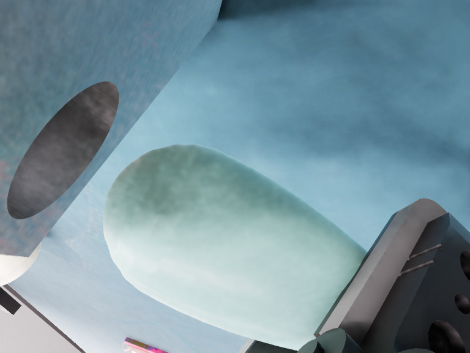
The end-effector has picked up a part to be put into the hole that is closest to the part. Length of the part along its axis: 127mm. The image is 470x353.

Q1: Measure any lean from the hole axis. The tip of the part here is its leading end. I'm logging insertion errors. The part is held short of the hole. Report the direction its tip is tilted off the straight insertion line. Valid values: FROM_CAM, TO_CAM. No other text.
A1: TO_CAM
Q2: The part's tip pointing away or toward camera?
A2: toward
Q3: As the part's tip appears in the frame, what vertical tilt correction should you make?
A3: Tip tilted up
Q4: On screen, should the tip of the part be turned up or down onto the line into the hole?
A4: up
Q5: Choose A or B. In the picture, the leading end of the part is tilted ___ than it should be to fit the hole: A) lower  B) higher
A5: A
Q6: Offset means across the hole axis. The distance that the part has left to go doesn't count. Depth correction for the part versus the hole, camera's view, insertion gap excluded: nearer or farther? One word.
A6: farther
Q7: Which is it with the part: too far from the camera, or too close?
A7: Too close to the camera, 6 mm.
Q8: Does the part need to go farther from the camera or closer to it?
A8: Farther from the camera, by 6 mm.
